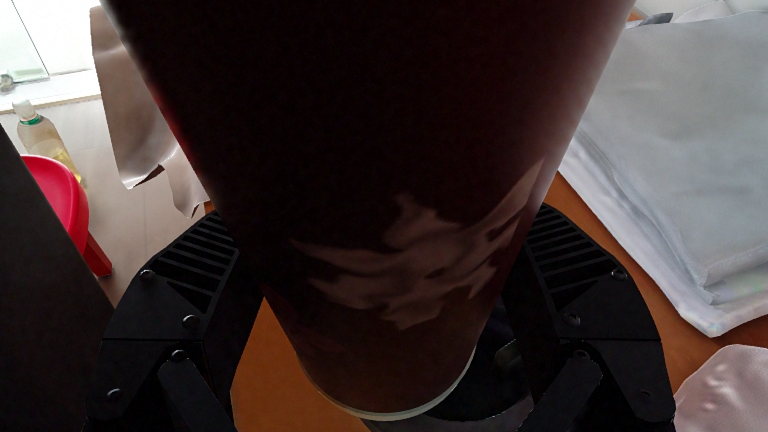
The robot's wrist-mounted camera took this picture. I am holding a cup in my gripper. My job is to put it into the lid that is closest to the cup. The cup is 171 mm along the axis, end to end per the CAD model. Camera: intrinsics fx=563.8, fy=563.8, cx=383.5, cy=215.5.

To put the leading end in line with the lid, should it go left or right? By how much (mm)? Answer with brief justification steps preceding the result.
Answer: Leading end at x=385, y=333, lid at x=454, y=332
Gap along the axis ≈ 7.3 mm
Pushed straight in, it lands at x=385, y=344
Its miss has a component of 67.7 px left
Scale that way ≈ 2.6 px/mm
Offset = 67.7 / 2.6 = 26.0 mm
Answer: right, 26.0 mm
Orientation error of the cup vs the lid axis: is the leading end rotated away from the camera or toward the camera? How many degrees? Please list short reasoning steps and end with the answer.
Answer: If it were straight, the cup would be seen about 32° from end-on
It's seen about 24° from end-on
Its top leans 32 - 24 = 8° toward the camera, so its leading end points away from the camera
Answer: away, 8 degrees
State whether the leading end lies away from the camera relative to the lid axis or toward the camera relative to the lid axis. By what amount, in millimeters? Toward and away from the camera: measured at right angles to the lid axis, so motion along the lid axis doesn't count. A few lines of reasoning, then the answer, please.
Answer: Leading end at x=385, y=333, lid at x=454, y=332
Gap along the axis ≈ 7.3 mm
Pushed straight in, it lands at x=385, y=344
Its miss has a component of 18.7 px toward the camera
Scale that way ≈ 2.26 px/mm
Offset = 18.7 / 2.26 = 8.3 mm
Answer: toward, 8.3 mm
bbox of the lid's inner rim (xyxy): [362, 260, 547, 421]
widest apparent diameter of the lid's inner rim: 185 px
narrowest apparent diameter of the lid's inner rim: 157 px
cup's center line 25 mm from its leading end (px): x=384, y=303
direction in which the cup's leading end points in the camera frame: [0.02, 0.58, 0.81]
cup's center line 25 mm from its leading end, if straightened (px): x=385, y=294
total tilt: 8 degrees
